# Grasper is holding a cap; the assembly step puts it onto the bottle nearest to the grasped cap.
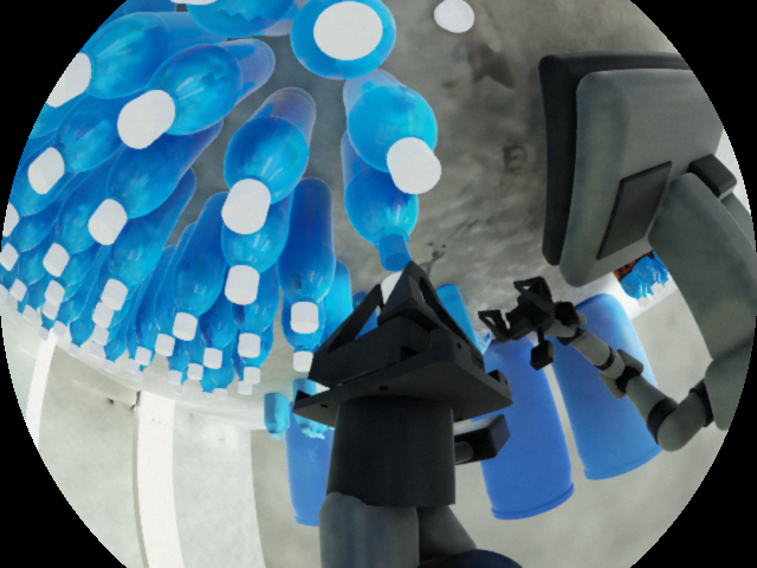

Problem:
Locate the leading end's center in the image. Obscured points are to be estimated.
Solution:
(402, 284)
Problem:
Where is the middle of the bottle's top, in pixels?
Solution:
(396, 262)
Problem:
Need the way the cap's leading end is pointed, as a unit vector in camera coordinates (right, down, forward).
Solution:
[-0.14, -0.79, 0.59]
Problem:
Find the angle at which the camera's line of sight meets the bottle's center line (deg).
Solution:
50
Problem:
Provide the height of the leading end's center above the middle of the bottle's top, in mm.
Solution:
28.6
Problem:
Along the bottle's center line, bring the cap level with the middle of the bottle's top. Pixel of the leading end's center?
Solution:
(394, 255)
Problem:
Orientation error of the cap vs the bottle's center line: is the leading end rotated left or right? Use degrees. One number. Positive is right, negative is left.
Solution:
0
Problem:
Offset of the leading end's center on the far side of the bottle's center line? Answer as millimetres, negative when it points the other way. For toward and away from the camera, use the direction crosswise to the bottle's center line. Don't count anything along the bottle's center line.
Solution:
-8.3
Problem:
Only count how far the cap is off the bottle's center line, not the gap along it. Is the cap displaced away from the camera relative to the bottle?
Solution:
No
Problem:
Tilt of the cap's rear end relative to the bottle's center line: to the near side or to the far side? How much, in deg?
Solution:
1° to the near side
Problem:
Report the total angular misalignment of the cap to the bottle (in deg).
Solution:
1
